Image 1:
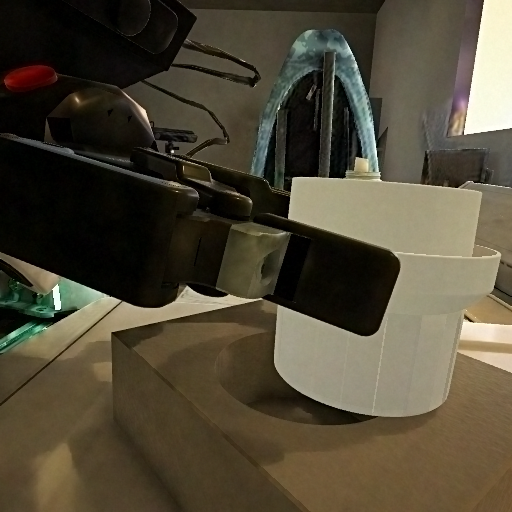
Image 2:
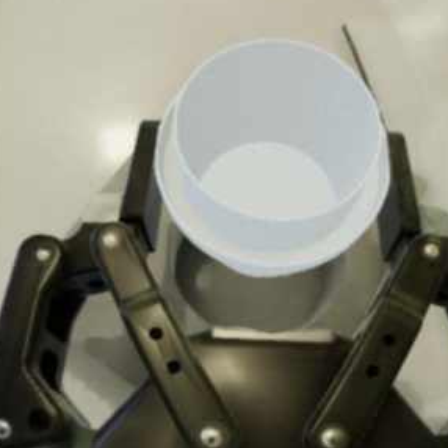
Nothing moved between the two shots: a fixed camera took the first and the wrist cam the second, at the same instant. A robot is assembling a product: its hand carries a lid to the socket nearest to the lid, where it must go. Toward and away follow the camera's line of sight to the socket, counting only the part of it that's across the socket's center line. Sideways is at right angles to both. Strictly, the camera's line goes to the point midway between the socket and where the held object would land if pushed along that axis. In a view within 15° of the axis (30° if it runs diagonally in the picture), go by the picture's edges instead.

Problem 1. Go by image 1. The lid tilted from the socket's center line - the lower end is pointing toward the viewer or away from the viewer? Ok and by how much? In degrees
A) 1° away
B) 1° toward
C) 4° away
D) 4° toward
D
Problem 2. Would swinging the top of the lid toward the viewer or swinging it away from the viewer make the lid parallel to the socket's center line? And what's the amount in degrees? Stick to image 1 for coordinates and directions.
4° toward
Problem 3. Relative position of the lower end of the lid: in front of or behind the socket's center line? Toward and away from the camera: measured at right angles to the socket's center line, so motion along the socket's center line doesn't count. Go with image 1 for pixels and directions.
In front
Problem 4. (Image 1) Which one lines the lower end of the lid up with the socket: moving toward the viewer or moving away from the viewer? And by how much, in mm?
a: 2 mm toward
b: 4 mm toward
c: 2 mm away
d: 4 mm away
d
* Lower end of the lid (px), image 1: (356, 372)
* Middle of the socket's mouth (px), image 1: (306, 367)
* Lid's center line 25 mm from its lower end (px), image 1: (365, 303)
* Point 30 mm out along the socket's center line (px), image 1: (313, 290)
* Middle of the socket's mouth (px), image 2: (259, 252)
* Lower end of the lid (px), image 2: (265, 205)
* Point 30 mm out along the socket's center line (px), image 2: (270, 228)
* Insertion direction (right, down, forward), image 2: [-0.12, 0.49, 0.87]
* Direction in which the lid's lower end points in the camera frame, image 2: [-0.06, 0.50, 0.87]
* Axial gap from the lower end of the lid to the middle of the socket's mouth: 3 mm
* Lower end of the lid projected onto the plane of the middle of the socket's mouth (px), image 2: (264, 208)
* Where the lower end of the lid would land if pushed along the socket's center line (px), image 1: (355, 381)
